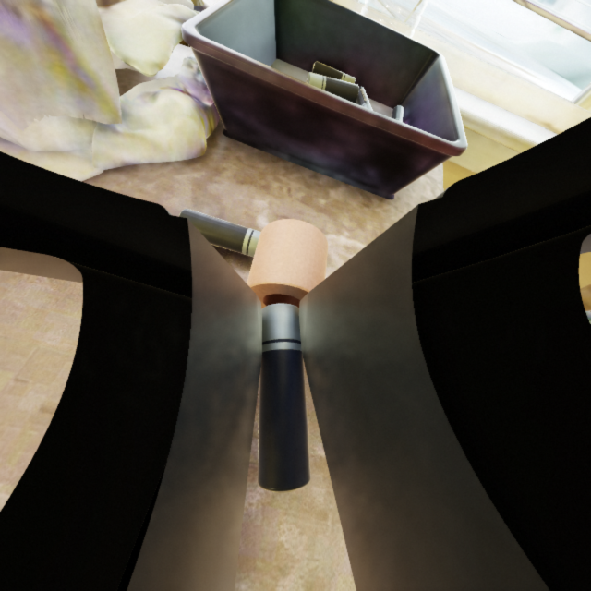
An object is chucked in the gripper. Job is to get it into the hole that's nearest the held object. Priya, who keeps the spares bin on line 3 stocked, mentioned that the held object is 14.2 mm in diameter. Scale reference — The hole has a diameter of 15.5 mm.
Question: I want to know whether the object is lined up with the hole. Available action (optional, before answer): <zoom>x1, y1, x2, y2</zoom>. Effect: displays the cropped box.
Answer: <zoom>150, 270, 380, 500</zoom>
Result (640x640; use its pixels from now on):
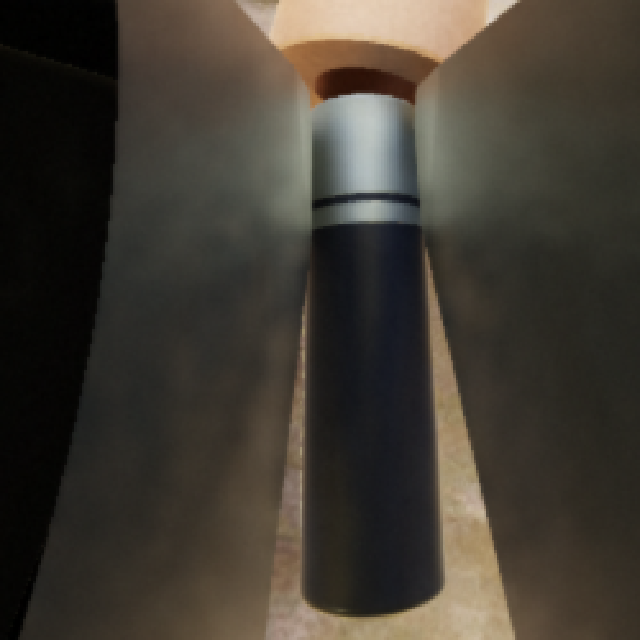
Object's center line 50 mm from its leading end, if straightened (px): [274, 598]
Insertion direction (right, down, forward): [0.13, -0.88, 0.45]
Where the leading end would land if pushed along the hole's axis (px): [366, 89]
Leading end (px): [363, 105]
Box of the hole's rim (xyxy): [313, 67, 427, 118]
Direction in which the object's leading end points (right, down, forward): [-0.05, -0.90, 0.43]

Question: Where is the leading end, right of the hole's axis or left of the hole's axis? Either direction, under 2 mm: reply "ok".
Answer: ok
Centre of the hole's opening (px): [370, 95]

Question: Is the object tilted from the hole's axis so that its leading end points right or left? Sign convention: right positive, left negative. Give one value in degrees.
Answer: -11

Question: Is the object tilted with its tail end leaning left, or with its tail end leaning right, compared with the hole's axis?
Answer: Right
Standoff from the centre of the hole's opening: 2 mm

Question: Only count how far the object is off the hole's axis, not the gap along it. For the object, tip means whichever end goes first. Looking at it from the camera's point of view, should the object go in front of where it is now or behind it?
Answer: behind

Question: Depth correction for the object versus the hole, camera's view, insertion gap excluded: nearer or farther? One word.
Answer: farther
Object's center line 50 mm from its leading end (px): [374, 597]
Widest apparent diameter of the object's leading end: 107 px
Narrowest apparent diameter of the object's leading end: 41 px
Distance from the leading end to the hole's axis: 2 mm
